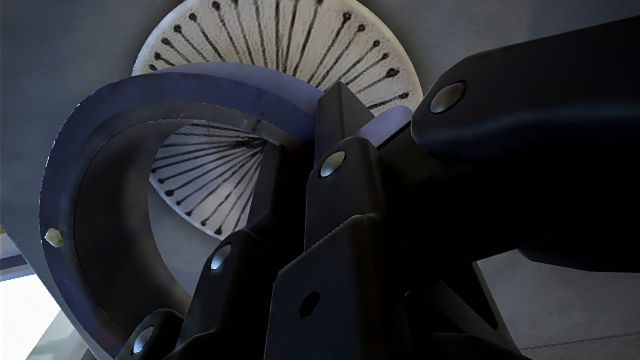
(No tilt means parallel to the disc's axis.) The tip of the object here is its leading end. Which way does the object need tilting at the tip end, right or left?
Left
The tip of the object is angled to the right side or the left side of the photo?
It is angled to the right side.
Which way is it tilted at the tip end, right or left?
right
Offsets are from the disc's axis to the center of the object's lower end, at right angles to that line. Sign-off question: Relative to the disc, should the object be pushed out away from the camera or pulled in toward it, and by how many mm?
In toward the camera, 13.9 mm
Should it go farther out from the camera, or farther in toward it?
Farther in toward the camera, 13.9 mm.
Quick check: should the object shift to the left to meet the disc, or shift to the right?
It should shift to the right.
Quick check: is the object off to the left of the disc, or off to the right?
It's off to the left.
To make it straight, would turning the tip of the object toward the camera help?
Yes
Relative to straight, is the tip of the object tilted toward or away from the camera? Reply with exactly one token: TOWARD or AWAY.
AWAY
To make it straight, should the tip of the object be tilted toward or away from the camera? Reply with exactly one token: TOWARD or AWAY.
TOWARD
